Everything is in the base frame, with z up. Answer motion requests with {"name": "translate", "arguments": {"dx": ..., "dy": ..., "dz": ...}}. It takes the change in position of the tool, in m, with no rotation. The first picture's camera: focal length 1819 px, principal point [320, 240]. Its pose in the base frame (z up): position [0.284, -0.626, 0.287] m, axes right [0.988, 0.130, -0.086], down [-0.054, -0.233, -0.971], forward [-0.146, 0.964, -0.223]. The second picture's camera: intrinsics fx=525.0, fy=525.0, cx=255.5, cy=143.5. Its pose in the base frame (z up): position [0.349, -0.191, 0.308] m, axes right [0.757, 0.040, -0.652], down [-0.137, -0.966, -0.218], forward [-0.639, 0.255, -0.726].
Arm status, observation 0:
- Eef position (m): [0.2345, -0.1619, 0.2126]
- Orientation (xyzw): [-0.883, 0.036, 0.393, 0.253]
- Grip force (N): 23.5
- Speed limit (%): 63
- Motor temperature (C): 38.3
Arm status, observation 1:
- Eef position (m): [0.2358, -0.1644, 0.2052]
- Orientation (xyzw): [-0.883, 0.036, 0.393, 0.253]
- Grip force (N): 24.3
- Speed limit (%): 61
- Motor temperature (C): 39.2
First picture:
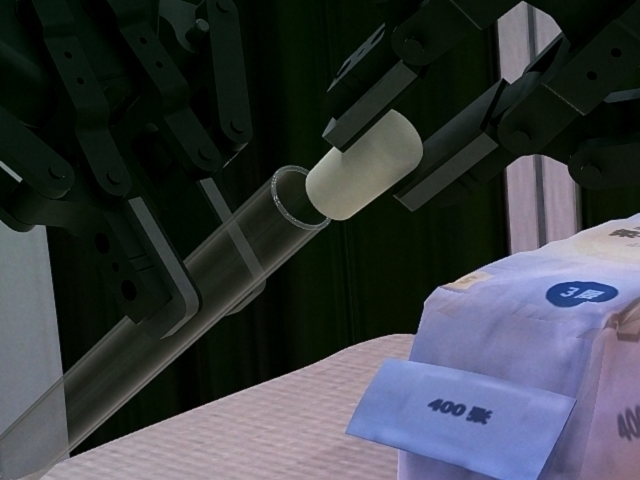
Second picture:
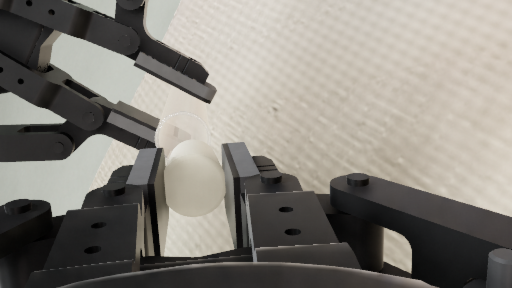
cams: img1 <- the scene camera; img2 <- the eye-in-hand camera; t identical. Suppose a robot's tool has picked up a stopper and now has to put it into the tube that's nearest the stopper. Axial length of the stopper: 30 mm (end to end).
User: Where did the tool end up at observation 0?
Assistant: [0.2345, -0.1619, 0.2126]
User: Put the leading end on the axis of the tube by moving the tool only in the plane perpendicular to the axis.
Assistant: {"name": "translate", "arguments": {"dx": -0.0008, "dy": 0.0046, "dz": 0.0046}}
